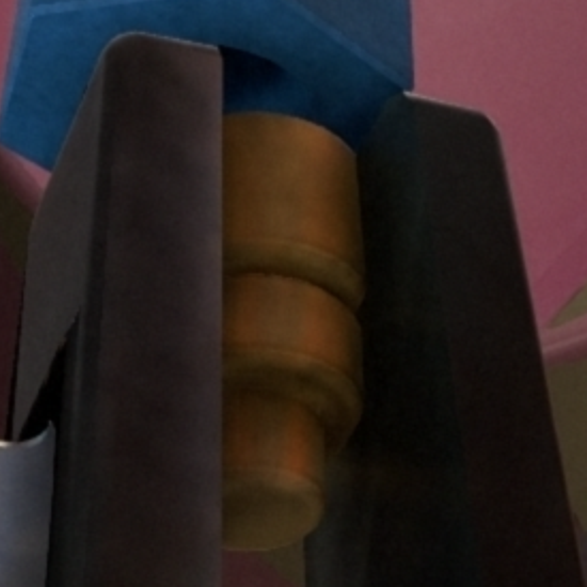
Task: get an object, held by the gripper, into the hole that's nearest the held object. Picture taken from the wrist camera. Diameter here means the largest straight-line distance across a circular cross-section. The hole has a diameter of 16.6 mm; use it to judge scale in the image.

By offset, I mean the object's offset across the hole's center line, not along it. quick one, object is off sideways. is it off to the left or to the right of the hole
to the right
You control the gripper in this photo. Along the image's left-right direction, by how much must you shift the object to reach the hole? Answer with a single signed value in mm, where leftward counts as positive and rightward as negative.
+3.9 mm
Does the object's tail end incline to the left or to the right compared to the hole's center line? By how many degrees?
1.3° right
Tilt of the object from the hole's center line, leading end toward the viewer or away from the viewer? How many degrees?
7.9° away
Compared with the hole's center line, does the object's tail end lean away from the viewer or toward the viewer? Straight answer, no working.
toward
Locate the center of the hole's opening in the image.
(198, 119)
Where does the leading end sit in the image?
(252, 188)
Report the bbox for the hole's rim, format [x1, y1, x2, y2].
[79, 43, 316, 186]
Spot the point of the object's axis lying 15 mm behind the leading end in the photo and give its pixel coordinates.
(251, 378)
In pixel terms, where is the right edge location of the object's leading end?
(368, 192)
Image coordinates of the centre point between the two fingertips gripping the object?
(258, 168)
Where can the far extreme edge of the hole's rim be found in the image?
(196, 186)
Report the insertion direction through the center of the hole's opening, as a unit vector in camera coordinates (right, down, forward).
[0.02, -0.78, 0.63]
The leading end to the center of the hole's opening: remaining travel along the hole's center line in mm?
5.5 mm
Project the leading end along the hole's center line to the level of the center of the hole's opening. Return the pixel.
(254, 121)
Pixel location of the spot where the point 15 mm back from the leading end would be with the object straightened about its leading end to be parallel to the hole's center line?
(243, 395)
